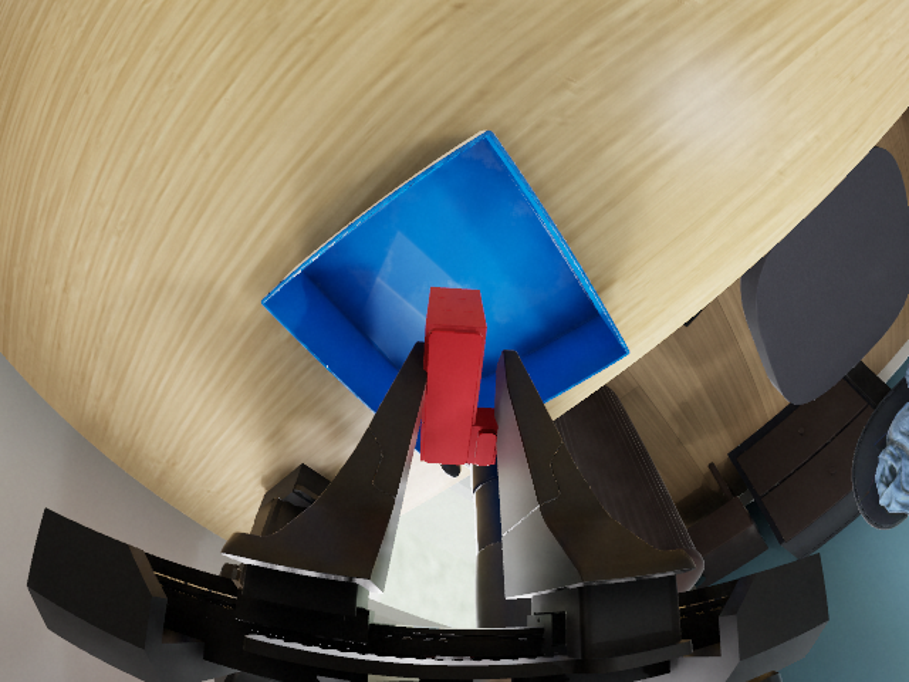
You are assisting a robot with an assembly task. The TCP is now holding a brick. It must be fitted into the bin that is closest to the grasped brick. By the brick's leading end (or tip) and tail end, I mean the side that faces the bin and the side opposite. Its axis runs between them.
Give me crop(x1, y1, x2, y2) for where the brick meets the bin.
crop(150, 0, 700, 550)
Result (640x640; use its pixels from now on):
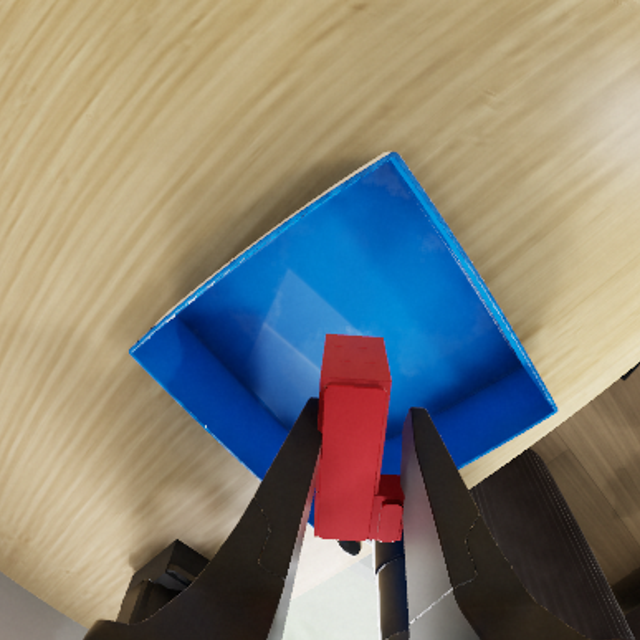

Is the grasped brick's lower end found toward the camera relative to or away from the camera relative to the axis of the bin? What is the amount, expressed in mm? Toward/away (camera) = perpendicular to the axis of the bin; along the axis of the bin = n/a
toward, 0.4 mm

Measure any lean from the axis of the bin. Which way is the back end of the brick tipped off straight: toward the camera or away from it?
The back end is tipped toward the camera.

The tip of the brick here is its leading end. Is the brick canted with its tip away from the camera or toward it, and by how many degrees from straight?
Tip away from the camera, 3°

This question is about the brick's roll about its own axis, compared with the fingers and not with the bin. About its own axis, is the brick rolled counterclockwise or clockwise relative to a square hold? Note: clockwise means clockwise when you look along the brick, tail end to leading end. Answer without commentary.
counterclockwise

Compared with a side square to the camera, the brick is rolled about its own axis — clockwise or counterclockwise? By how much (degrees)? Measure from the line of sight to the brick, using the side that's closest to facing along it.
clockwise, 4°

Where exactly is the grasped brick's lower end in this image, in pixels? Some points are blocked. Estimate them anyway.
x=348, y=411

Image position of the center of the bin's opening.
x=350, y=381

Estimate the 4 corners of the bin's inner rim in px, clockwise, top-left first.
x=133, y=352, x=387, y=146, x=554, y=410, x=326, y=538

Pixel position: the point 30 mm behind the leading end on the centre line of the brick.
x=348, y=471

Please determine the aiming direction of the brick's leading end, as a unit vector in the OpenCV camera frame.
[-0.01, -0.45, 0.89]

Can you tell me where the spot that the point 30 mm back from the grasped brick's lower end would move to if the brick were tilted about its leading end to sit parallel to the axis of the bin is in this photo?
x=348, y=476

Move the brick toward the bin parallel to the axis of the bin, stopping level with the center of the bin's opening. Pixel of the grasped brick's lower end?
x=348, y=380
